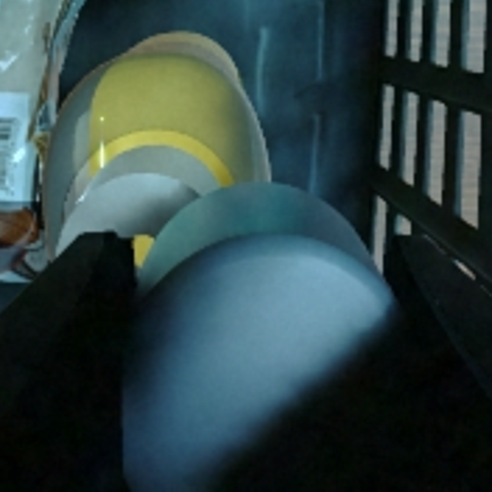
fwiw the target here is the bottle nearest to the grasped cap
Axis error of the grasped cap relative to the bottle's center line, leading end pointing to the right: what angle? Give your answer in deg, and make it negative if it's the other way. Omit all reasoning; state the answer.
1
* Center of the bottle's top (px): (141, 262)
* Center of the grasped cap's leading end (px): (257, 309)
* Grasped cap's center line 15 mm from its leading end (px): (264, 357)
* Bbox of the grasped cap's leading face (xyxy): [133, 181, 380, 442]
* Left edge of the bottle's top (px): (53, 259)
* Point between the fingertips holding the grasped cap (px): (259, 274)
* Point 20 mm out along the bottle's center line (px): (127, 311)
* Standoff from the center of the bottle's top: 19 mm
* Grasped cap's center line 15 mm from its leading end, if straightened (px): (266, 360)
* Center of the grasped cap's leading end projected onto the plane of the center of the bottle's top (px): (250, 264)
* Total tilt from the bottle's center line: 1°
